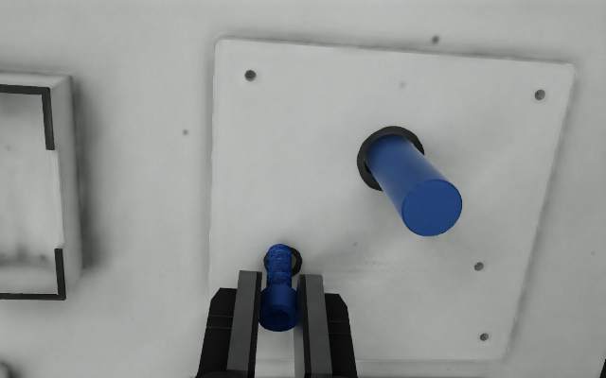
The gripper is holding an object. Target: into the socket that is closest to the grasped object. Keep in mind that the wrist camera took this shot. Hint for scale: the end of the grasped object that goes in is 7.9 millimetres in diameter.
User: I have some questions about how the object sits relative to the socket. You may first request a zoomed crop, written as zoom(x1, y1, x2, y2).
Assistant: zoom(220, 210, 360, 350)
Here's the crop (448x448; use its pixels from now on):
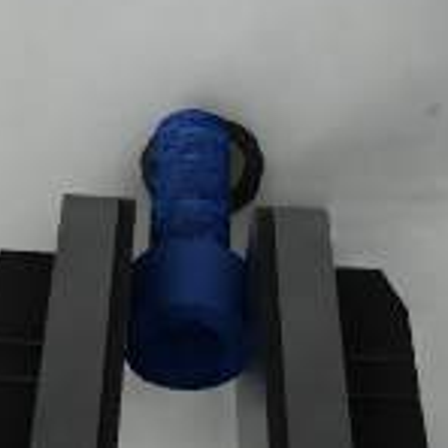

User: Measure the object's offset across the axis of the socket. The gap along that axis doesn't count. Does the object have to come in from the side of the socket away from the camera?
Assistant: No

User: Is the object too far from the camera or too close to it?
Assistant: Too close to the camera, by 5 mm.

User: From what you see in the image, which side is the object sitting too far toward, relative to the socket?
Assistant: The left

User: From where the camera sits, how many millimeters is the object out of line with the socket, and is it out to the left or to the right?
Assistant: 1 mm, to the left

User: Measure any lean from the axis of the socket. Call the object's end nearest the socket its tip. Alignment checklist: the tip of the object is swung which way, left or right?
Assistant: right

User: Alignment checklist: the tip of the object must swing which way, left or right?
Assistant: left

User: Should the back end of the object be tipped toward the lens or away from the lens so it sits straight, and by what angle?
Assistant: Toward the lens, 15°

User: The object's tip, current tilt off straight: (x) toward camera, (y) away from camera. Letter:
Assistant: x
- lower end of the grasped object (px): [191, 137]
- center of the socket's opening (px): [203, 168]
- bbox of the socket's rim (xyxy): [161, 131, 244, 204]
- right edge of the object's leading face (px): [230, 135]
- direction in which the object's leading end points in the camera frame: [-0.02, -0.59, 0.80]
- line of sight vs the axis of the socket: 28 degrees
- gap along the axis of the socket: 1 mm
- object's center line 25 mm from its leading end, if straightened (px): [207, 265]
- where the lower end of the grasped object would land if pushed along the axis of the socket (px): [191, 131]
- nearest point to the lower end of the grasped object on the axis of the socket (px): [203, 175]
